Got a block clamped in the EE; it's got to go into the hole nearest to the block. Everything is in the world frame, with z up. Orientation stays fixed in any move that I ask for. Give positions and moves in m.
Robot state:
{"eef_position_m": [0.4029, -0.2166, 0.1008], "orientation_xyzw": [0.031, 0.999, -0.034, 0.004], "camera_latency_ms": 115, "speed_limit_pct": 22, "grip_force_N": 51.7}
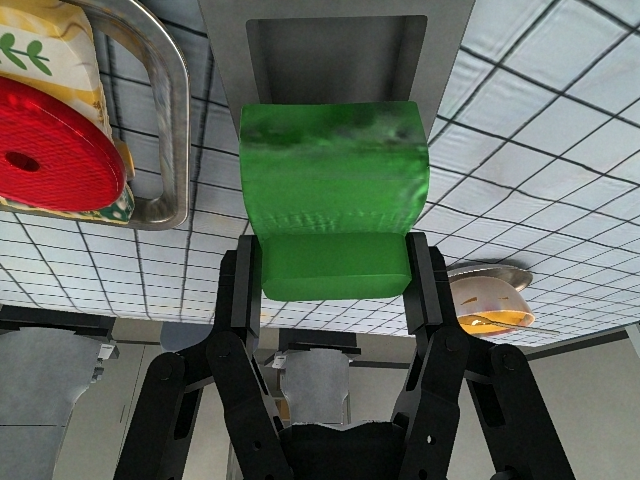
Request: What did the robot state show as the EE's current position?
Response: [0.4029, -0.2166, 0.1008]
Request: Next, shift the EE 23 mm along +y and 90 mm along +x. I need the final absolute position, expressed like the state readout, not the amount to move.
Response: [0.4929, -0.1936, 0.1008]
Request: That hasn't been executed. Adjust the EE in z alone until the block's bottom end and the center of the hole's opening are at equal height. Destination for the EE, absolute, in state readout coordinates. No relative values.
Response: [0.4029, -0.2166, 0.0760]
